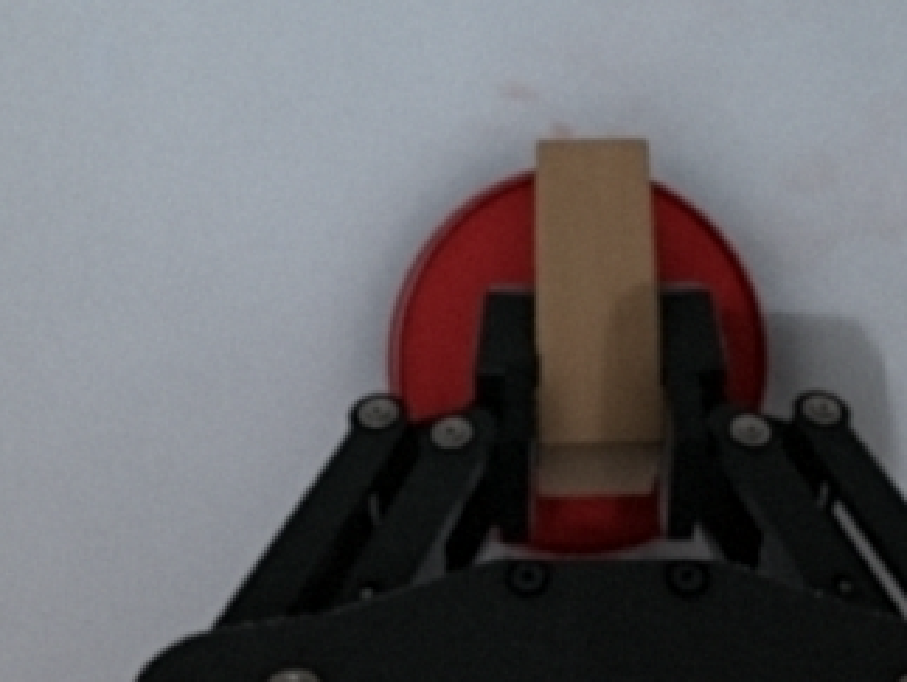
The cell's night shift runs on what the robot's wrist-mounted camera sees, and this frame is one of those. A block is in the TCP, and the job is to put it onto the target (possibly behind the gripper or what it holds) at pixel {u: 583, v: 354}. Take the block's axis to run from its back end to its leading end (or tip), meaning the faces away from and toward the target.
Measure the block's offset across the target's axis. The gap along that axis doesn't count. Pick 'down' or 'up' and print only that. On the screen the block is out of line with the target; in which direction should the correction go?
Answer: down

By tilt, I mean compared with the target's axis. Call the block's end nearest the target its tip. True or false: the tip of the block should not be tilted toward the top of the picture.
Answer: False

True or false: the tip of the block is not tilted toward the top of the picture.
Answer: True

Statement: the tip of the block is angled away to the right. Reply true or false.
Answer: true

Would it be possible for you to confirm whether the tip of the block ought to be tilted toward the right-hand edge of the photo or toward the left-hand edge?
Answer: It ought to be tilted toward the left-hand edge.
